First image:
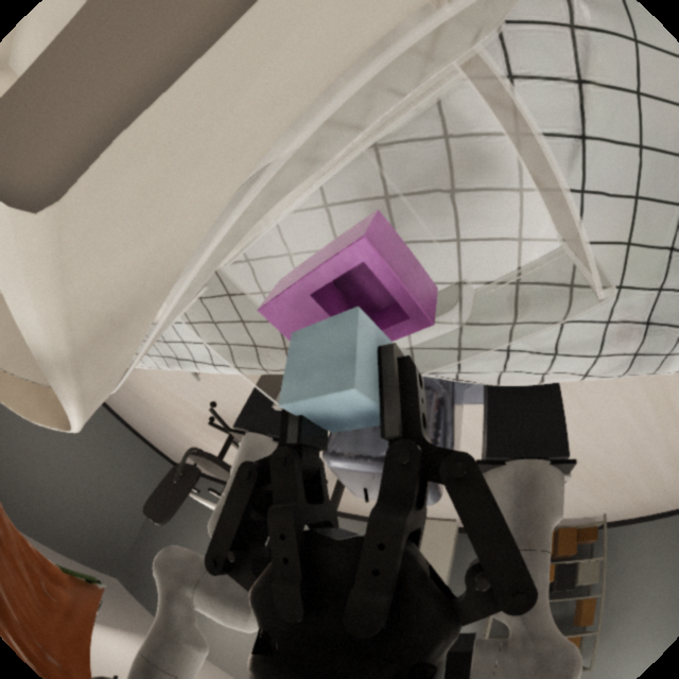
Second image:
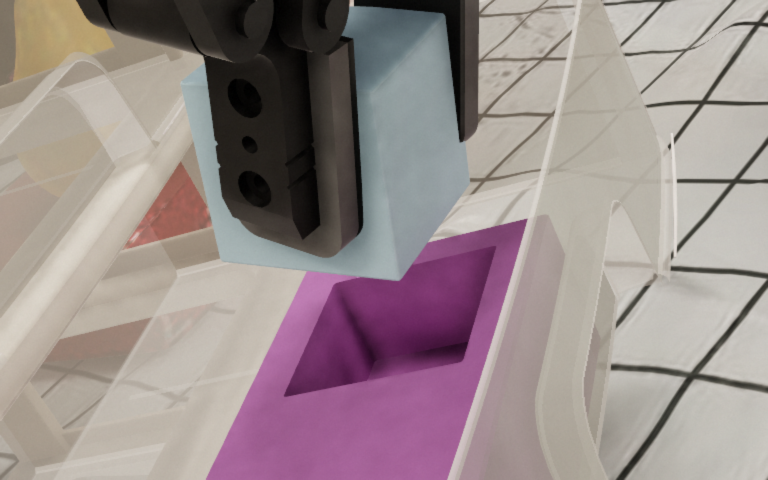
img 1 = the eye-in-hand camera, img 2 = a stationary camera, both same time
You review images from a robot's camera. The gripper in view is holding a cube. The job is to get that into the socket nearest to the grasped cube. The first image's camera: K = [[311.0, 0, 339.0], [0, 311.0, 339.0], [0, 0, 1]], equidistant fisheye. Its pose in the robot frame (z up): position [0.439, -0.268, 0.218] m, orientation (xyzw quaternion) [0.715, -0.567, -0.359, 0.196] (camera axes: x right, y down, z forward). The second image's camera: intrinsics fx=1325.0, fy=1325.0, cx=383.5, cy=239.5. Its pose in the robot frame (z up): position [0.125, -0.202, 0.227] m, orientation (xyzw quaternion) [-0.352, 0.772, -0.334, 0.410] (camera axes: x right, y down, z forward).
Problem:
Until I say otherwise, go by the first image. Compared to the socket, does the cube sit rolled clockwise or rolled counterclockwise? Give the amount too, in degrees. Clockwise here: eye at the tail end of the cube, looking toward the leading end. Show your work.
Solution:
Across its leading end, its midline runs from [316, 351] to [381, 329]
Matched to the socket, that would run from [319, 353] to [377, 325]
So it's rolled about 9° clockwise
Answer: 9 deg clockwise

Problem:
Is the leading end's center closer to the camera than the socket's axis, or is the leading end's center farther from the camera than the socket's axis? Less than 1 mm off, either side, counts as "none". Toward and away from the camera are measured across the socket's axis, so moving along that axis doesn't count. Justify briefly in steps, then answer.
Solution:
The first image: leading end at [346, 340], socket at [358, 306]
The second image: leading end at [348, 222], socket at [392, 319]
Let g be the gap along the axis, d the offset away from the first image's camera, and s the offset to the right in the first image
s ≈ 0.7 mm
In the first image it looks 16.3 mm out along the axis: 0.66 g + 0.75 d = 16.3
In the second image it looks 19.3 mm out along the axis: 0.87 g - 0.49 d + 0.04 s = 19.3
Solving: g = 23.0 mm, d = 1.5 mm
Answer: Farther

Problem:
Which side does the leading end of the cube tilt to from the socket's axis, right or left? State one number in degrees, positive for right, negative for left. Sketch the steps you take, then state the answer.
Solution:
Leading end at [346, 340]
30 mm back along its center line: [341, 403]
If it were straight, that would be at [324, 394]
The difference has a component of 19.4 px right
At about 2.57 px/mm, that's 19.4 / 2.57 = 7.5 mm
Its tail end leans asin(7.5 / 30) = 14° that way, so its leading end points left
Answer: -14

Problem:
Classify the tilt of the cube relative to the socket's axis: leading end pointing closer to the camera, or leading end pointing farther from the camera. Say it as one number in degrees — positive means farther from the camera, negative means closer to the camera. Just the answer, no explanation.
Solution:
-6
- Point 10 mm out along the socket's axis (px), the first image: [353, 319]
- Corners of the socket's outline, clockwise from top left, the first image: [309, 294], [363, 261], [410, 318], [354, 341]
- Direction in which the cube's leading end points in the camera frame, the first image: [0.07, -0.82, 0.57]
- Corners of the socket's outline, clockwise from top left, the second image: [334, 283], [496, 245], [462, 361], [282, 397]
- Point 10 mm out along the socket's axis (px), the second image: [371, 277]
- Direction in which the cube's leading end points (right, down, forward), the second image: [0.13, 0.86, 0.49]
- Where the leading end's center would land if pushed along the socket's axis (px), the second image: [398, 320]
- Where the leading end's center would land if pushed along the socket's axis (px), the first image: [359, 308]
